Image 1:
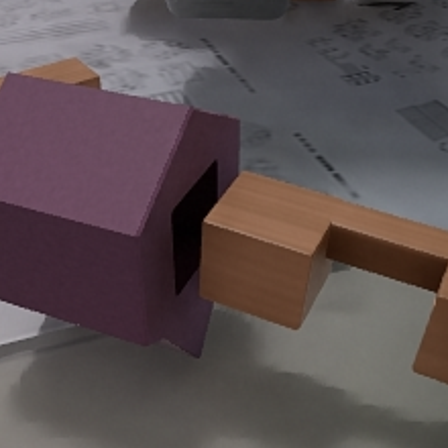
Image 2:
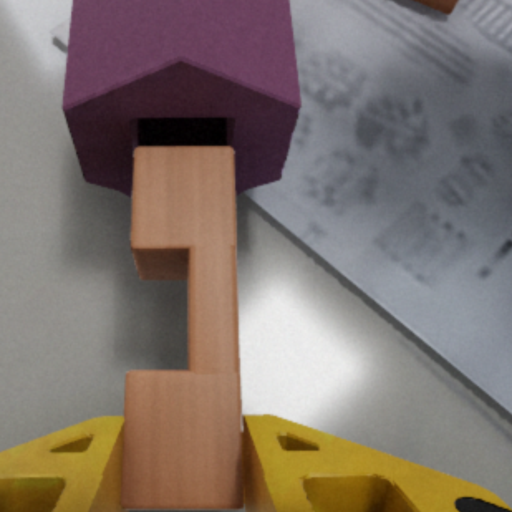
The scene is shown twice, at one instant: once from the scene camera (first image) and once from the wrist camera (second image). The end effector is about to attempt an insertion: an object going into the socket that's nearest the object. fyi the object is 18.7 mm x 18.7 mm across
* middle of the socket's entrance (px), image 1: (196, 227)
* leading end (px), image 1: (219, 233)
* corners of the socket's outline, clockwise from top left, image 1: (217, 157), (217, 241), (175, 298), (171, 212)
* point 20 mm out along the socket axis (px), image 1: (295, 252)
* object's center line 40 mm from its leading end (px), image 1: (427, 299)
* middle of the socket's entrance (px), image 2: (182, 148)
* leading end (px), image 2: (184, 168)
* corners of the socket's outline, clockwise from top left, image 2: (128, 118), (235, 117), (228, 175), (136, 176)
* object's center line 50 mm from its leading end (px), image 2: (183, 429)
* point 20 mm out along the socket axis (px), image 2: (183, 237)
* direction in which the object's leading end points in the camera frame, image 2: [0.00, -0.94, 0.35]
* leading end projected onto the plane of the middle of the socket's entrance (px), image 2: (184, 149)
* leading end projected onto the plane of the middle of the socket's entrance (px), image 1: (197, 227)
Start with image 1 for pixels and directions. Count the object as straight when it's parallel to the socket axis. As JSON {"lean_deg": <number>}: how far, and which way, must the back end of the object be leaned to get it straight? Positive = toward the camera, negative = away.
{"lean_deg": 2}
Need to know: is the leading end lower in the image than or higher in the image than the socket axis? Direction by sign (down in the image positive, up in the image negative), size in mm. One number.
-0.1
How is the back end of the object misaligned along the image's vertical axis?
Tilted down
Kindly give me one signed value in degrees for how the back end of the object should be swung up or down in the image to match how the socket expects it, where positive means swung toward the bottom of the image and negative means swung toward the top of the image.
-4°
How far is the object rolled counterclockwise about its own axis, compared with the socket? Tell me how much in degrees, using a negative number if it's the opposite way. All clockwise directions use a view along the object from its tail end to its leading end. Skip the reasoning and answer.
1
